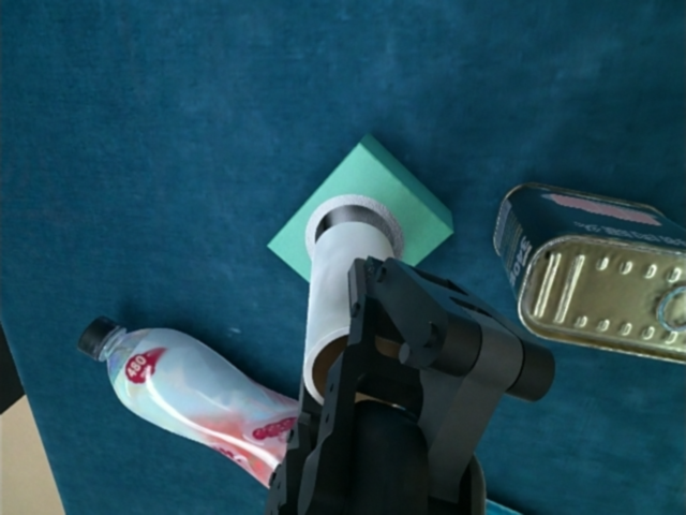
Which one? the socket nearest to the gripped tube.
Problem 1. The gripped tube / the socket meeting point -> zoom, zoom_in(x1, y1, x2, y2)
zoom_in(290, 120, 460, 290)
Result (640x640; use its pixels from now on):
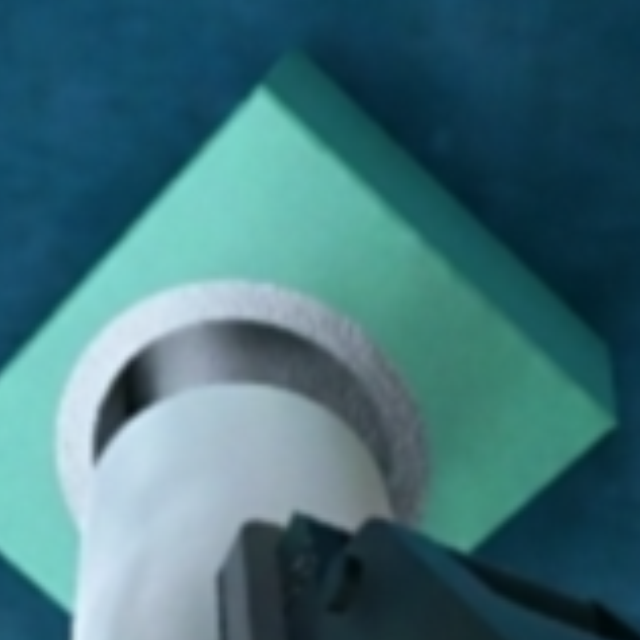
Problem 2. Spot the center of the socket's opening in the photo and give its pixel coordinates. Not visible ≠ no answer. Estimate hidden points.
[239, 464]
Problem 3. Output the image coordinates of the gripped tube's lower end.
[235, 524]
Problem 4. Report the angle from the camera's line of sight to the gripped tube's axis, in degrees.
27°
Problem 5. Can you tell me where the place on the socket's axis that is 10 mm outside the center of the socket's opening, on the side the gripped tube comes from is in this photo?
[229, 488]
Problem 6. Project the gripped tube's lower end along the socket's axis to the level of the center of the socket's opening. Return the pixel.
[253, 480]
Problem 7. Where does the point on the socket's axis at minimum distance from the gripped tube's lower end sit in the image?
[221, 506]
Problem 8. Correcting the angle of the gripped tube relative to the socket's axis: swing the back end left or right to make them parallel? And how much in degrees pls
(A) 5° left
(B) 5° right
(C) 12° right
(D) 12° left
D
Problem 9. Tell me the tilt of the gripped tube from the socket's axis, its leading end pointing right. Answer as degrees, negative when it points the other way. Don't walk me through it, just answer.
-12
